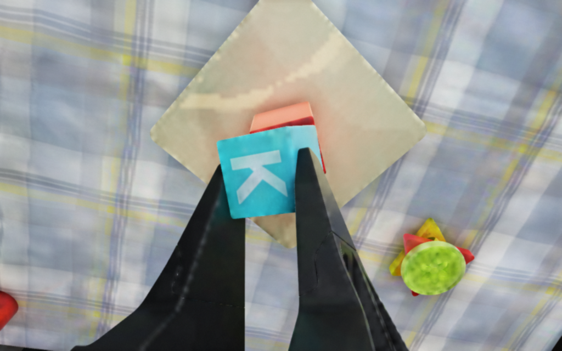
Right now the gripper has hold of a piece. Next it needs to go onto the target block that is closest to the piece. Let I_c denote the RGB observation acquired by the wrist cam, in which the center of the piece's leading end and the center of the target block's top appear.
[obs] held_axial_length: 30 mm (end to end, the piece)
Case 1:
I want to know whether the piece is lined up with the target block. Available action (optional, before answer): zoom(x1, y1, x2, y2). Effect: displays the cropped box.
zoom(220, 100, 370, 250)
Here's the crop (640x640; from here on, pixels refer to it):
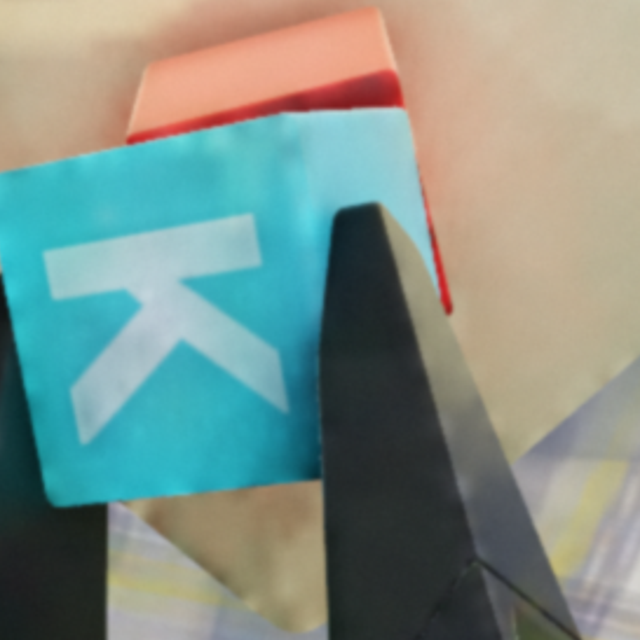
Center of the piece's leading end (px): [297, 277]
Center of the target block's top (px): [292, 231]
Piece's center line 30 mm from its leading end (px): [163, 320]
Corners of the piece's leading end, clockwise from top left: [142, 159], [409, 104], [462, 404], [195, 436]
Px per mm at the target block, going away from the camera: 8.7
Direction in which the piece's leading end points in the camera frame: [0.38, -0.14, 0.91]
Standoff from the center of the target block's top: 13.9 mm
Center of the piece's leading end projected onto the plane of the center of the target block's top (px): [295, 228]
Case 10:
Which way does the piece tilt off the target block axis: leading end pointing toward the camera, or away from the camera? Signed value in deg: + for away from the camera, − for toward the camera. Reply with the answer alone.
16
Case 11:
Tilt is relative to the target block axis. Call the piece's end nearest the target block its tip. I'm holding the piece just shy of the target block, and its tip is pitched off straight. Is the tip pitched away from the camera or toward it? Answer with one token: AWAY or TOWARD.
AWAY
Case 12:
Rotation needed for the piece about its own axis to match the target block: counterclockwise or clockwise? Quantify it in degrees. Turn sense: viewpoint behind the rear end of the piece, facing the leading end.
Counterclockwise, 1°
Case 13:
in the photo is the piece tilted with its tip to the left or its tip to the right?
right
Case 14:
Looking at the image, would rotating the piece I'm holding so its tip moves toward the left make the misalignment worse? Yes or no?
No
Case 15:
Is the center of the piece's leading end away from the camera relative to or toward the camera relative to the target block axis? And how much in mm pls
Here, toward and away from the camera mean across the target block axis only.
Toward, 0.3 mm
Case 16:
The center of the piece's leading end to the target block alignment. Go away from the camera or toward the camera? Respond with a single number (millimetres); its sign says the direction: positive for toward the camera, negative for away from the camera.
-0.3
